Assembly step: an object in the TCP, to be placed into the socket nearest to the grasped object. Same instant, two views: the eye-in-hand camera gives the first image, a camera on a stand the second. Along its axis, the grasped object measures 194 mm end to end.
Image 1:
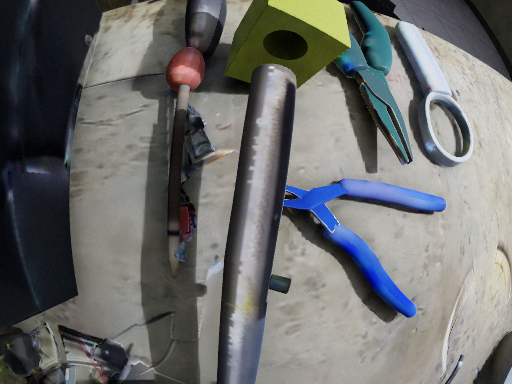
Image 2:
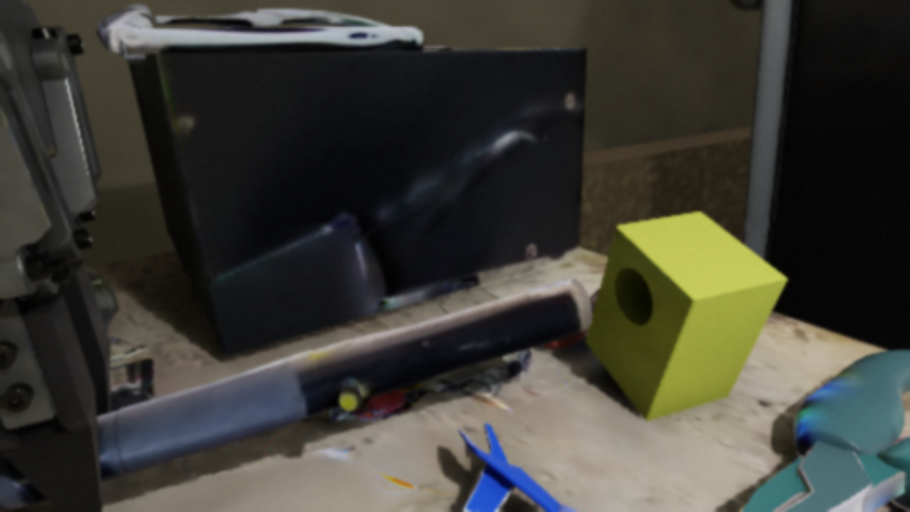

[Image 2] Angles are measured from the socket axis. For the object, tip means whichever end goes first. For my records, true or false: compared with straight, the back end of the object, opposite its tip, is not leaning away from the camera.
False

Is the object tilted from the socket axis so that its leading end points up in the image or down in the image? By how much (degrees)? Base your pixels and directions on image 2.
4 deg up

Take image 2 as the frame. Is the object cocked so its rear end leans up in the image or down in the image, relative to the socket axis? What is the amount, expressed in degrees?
4 deg down

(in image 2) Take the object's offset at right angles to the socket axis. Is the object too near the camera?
No

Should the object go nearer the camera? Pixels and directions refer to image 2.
Yes
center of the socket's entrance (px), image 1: (285, 46)
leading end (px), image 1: (274, 75)
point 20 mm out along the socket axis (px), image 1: (282, 79)
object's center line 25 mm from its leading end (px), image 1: (267, 131)
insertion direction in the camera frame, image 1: [0.11, -0.98, 0.15]
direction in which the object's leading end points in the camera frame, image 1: [0.12, -0.99, 0.07]
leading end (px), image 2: (579, 303)
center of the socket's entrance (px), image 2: (633, 296)
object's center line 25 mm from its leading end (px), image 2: (512, 323)
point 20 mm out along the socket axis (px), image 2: (582, 307)
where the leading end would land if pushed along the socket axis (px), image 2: (626, 293)
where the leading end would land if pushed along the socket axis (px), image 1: (277, 44)
